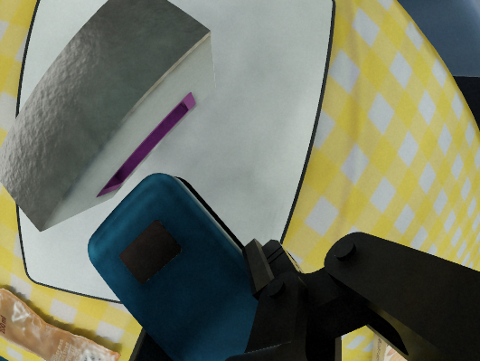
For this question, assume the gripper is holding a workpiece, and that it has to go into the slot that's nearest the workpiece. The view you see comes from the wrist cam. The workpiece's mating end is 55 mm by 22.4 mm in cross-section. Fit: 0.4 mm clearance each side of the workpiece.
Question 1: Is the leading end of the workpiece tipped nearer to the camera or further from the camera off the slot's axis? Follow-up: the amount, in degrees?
further, 12.3 degrees
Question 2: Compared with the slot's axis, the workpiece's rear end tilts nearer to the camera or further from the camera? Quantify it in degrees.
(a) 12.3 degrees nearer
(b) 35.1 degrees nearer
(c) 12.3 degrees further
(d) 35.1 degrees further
a
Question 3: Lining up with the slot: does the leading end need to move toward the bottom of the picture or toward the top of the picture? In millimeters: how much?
up, 27 mm
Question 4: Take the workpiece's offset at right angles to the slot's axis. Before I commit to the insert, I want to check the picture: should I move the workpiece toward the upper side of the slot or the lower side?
Move it toward the upper side in the picture.
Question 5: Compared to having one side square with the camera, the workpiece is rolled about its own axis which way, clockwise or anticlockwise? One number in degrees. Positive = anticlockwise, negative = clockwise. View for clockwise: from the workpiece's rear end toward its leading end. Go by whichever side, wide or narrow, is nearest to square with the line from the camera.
25.2
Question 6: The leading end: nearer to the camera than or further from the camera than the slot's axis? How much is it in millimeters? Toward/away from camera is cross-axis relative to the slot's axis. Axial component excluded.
nearer, 8 mm
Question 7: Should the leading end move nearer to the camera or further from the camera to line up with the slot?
further
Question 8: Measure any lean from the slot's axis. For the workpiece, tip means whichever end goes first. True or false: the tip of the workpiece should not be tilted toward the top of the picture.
True
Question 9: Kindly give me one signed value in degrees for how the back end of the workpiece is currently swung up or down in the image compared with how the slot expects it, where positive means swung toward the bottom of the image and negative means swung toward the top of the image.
+5.1°
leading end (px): x=126, y=207
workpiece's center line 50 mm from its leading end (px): x=198, y=293
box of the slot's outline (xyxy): [103, 100, 189, 189]
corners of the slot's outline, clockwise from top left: x=182, y=100, x=189, y=109, x=121, y=183, x=103, y=189
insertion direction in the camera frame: [-0.71, -0.70, -0.08]
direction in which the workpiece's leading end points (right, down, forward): [-0.65, -0.75, 0.14]
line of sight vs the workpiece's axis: 72.1 degrees
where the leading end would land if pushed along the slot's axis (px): x=104, y=184
